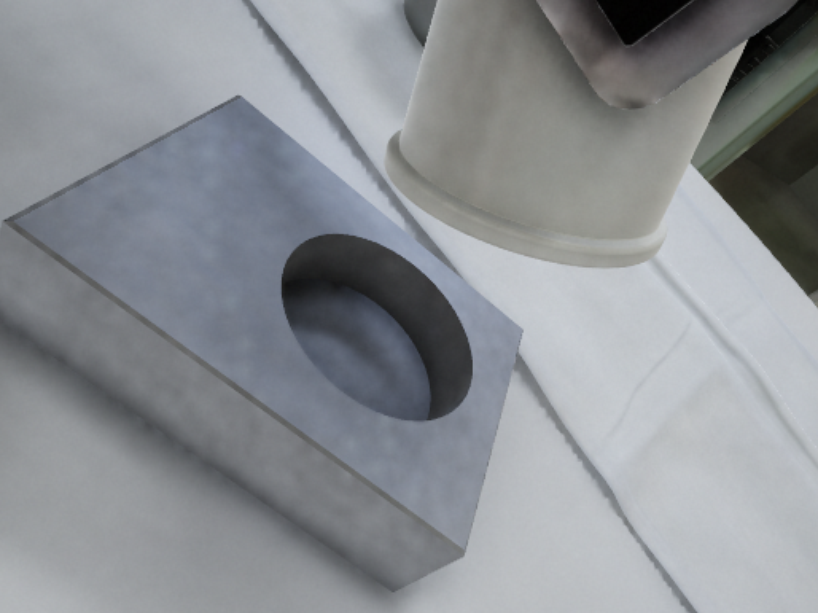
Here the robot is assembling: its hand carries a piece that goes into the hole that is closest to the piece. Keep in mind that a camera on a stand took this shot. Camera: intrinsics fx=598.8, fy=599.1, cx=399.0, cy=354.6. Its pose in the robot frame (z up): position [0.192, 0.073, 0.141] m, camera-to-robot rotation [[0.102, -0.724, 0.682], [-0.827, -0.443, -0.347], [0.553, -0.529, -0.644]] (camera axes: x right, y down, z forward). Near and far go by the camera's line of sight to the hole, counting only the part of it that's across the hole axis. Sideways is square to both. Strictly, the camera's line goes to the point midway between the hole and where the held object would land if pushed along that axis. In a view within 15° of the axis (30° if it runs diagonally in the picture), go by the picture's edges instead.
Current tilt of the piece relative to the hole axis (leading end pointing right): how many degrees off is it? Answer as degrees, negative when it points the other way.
+24
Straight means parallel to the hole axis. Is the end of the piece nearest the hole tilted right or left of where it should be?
right
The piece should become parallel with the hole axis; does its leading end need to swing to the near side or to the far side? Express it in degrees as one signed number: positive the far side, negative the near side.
+1
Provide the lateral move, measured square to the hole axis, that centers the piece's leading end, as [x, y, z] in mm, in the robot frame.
[6.4, -0.5, 0.0]
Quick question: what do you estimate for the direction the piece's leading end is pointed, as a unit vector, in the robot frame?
[-0.18, -0.36, -0.92]
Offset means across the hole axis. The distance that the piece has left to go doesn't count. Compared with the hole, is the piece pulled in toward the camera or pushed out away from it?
Pulled in
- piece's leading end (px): [521, 194]
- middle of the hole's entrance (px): [384, 320]
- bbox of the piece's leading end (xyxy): [383, 138, 659, 270]
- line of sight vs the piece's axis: 71 degrees
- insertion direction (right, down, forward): [-0.55, 0.53, 0.64]
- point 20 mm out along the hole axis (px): [440, 262]
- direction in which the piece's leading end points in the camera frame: [-0.22, 0.77, 0.59]
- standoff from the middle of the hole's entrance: 43.1 mm
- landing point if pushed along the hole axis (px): [379, 340]
